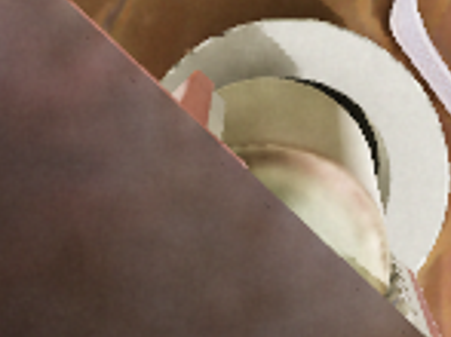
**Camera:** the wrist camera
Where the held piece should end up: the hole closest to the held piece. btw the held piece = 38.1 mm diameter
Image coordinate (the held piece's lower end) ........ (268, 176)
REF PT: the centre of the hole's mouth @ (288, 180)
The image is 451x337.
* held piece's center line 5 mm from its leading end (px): (267, 185)
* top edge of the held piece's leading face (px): (268, 75)
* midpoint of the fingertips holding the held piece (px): (268, 214)
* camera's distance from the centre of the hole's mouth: 21.4 cm
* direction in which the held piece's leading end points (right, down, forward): [0.02, -0.30, 0.95]

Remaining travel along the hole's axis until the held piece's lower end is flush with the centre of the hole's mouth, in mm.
Can't tell exactly from nearly end-on: about 3 to 25 mm. A look from the side would settle it.
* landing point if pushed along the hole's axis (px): (268, 171)

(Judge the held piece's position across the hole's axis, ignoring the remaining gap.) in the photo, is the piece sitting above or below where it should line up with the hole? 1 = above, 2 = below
1

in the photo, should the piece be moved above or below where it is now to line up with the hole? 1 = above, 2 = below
2

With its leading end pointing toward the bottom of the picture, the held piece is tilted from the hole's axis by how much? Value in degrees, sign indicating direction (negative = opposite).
-11
